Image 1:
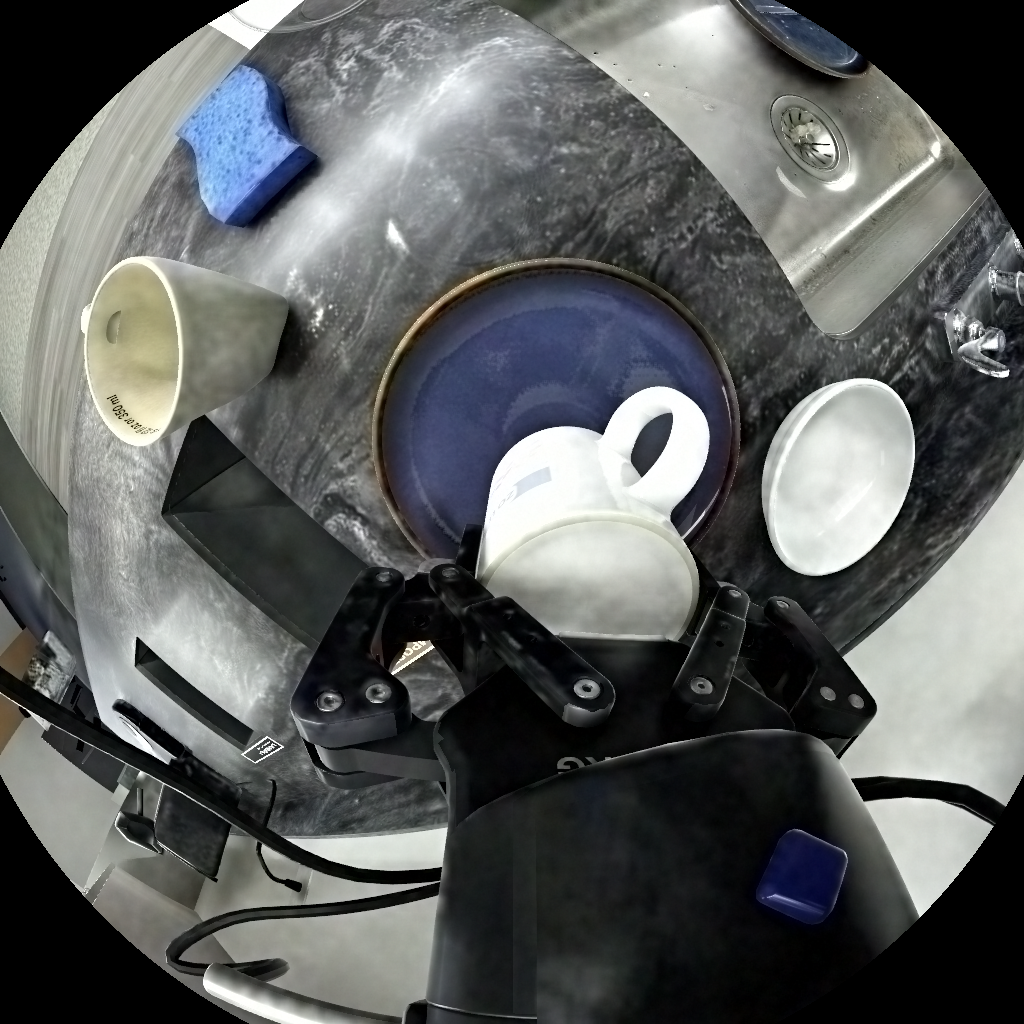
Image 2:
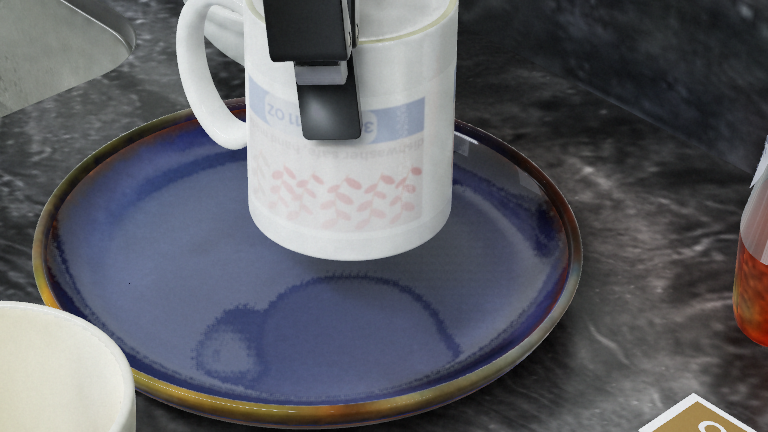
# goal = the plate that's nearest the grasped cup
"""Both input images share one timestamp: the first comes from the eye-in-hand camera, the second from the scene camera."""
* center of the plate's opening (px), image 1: [561, 460]
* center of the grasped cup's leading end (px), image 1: [564, 497]
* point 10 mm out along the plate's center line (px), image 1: [563, 467]
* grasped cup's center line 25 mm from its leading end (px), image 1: [569, 519]
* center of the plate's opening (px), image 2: [309, 234]
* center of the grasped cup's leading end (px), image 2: [350, 204]
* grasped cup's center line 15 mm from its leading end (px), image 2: [350, 173]
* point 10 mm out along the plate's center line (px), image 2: [309, 213]
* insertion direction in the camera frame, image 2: [-0.02, 0.82, 0.57]
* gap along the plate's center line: 14.0 mm
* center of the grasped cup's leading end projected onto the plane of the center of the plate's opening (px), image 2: [349, 233]
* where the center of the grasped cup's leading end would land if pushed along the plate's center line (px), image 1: [562, 487]
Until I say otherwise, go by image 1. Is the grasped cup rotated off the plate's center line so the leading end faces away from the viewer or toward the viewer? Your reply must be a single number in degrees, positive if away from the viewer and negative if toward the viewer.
0
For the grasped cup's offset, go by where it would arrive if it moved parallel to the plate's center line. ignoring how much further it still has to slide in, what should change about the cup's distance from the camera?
make it closer
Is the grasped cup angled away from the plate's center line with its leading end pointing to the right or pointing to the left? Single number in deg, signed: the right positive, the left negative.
-1
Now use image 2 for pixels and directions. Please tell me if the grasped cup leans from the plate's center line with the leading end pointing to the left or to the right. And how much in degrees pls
0°
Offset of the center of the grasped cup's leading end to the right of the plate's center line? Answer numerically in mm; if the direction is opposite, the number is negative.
16.4
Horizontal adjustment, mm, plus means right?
-16.4 mm
